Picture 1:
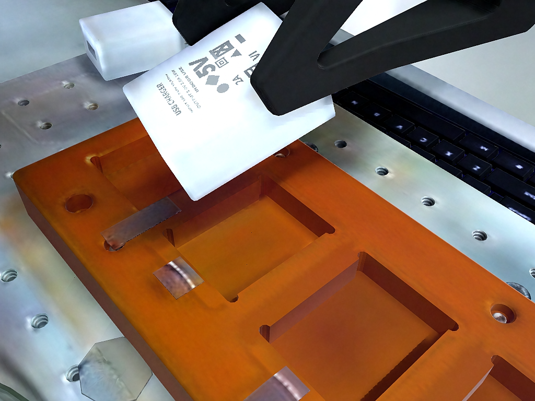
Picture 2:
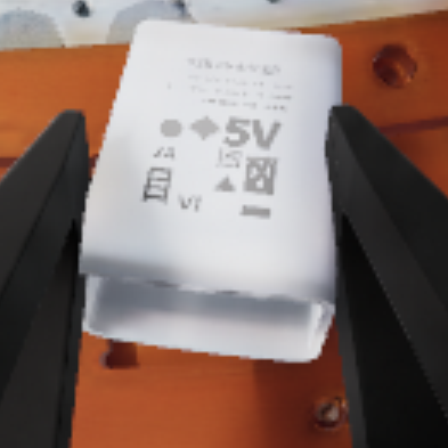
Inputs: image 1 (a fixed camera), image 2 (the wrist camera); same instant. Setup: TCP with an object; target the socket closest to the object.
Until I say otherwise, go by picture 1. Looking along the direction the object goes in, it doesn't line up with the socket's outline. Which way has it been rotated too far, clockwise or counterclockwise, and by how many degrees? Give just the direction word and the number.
clockwise 13

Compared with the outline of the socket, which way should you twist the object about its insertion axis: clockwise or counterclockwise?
Twist it counterclockwise.

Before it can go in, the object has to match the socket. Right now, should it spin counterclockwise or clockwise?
counterclockwise

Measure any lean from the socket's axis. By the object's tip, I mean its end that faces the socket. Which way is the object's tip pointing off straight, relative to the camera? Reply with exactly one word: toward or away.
away

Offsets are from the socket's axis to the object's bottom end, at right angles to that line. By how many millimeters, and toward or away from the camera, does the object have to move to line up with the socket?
4 mm toward the camera.

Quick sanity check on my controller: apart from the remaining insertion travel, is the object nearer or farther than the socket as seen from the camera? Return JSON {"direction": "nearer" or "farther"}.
{"direction": "farther"}

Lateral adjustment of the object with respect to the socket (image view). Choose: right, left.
Right

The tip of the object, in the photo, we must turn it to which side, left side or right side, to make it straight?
left

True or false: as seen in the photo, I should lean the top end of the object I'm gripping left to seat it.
False

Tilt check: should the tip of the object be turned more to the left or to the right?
left

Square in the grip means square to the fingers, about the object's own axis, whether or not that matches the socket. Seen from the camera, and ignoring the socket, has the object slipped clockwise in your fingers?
Yes

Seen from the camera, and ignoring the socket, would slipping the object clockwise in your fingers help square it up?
No

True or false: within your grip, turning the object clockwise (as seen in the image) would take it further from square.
True
